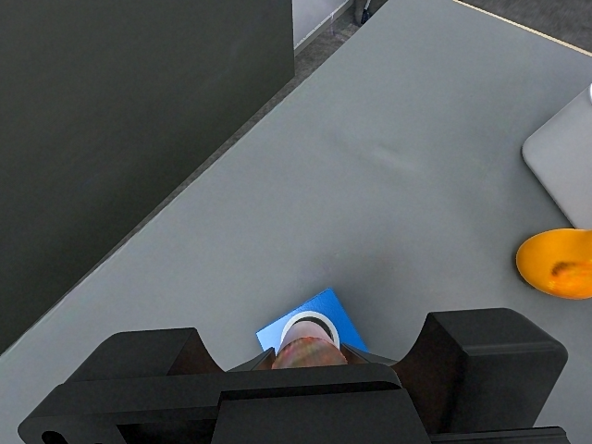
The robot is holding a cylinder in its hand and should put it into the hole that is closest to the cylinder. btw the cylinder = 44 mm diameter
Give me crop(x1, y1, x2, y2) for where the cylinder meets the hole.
crop(250, 280, 370, 400)
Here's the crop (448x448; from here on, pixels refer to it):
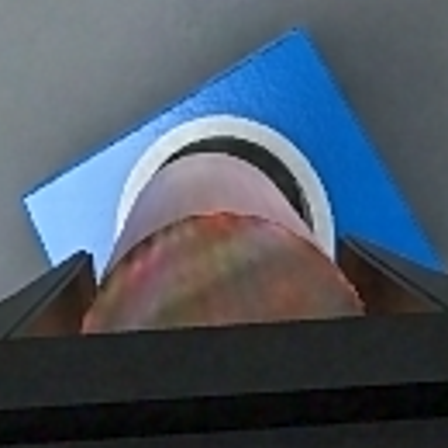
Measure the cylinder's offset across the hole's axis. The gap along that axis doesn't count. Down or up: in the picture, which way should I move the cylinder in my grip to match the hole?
up
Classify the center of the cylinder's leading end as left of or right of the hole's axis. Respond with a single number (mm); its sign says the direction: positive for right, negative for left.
-4
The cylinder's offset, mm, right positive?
-4 mm
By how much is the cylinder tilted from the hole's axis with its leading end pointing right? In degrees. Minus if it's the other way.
-1
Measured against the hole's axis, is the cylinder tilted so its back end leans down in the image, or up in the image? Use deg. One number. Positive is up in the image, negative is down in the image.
1
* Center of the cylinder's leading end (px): [210, 249]
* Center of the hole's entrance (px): [224, 234]
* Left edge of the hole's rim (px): [135, 233]
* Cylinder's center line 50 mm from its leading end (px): [217, 303]
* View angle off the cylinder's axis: 10 degrees
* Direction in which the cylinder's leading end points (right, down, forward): [0.02, 0.33, 0.94]
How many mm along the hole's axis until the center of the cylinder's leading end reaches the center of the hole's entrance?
Unclear when looking along the axis: probably 0 to 17 mm. A side view would settle it.
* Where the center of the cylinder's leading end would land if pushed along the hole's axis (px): [210, 248]
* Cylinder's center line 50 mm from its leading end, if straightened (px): [214, 308]
